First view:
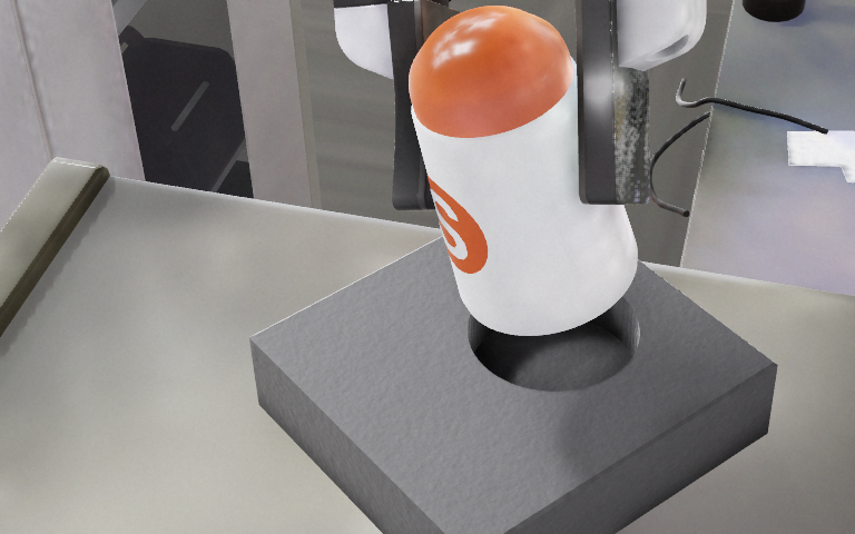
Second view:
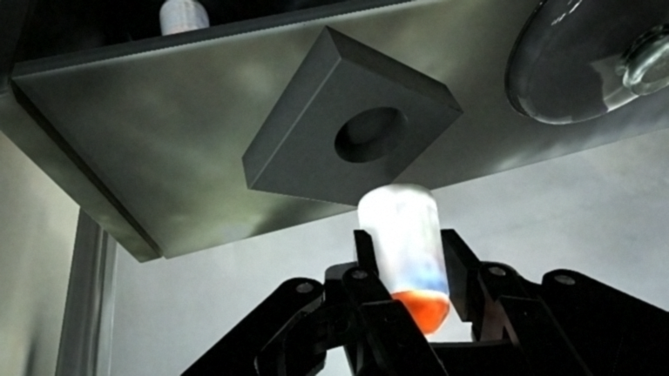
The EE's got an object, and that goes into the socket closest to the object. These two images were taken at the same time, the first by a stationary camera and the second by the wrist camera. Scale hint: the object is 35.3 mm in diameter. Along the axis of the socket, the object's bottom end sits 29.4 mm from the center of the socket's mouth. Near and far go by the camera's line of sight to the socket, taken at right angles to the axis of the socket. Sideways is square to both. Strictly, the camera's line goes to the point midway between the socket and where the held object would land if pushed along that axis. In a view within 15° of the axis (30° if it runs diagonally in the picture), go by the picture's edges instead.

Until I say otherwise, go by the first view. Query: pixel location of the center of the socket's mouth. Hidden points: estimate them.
(553, 329)
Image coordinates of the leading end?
(549, 274)
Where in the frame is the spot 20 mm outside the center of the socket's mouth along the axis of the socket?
(554, 258)
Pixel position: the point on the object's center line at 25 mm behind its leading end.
(519, 175)
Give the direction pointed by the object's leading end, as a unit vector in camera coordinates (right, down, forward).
[0.27, 0.74, 0.62]
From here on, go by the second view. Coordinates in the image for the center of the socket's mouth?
(371, 136)
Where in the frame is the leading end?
(395, 203)
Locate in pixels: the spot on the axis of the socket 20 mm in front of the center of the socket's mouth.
(386, 169)
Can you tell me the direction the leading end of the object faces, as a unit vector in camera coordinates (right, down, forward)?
[-0.04, -0.84, 0.55]
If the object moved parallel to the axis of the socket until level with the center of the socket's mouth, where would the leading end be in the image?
(374, 156)
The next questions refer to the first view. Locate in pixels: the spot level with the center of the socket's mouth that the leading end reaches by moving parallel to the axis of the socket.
(547, 380)
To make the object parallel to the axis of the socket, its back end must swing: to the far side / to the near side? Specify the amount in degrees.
1 deg to the near side
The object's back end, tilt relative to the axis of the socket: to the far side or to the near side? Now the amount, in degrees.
1 deg to the far side
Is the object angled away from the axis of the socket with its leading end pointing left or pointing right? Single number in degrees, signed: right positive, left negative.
14
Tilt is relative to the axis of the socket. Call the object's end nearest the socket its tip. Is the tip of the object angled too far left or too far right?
Too far right
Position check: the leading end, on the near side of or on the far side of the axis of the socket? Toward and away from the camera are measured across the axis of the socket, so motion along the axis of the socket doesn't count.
near side
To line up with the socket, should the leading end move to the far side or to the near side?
far side
